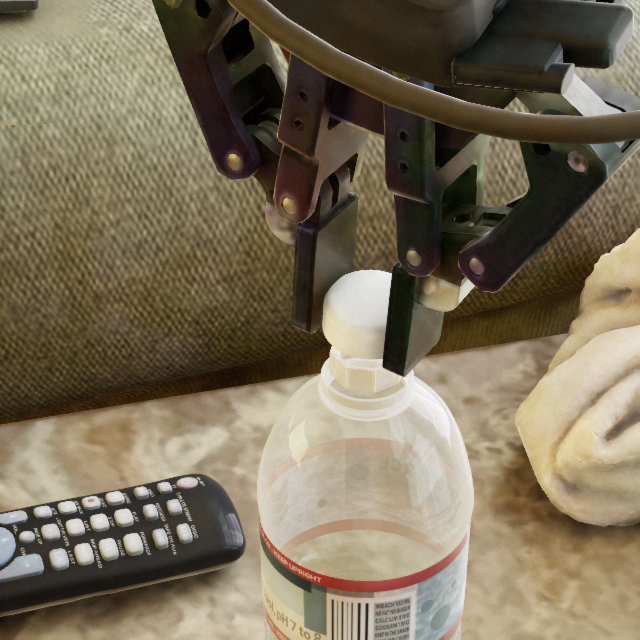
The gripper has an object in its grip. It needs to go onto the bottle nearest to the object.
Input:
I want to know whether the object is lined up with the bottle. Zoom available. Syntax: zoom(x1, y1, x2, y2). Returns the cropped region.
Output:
zoom(290, 250, 440, 400)
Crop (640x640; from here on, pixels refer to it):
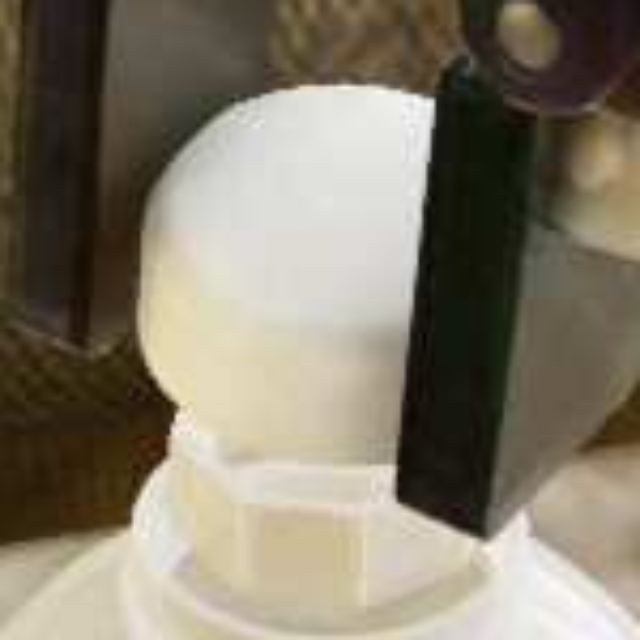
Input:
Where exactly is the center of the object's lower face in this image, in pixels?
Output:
x=340, y=327
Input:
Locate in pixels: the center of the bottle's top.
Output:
x=330, y=417
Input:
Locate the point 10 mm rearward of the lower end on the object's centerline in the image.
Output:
x=345, y=216
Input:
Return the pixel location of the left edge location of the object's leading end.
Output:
x=137, y=320
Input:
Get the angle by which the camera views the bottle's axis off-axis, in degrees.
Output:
53°
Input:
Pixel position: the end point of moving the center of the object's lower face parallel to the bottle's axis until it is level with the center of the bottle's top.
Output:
x=339, y=396
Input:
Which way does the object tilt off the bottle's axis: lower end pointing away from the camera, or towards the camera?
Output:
Away
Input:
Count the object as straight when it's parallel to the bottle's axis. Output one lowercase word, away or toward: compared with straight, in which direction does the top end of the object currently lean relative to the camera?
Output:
toward
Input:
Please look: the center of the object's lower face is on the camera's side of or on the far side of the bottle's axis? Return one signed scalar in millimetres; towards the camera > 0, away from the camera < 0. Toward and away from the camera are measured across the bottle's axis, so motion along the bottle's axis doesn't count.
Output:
-2.3
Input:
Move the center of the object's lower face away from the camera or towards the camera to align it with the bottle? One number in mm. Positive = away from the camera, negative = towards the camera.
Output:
-2.3
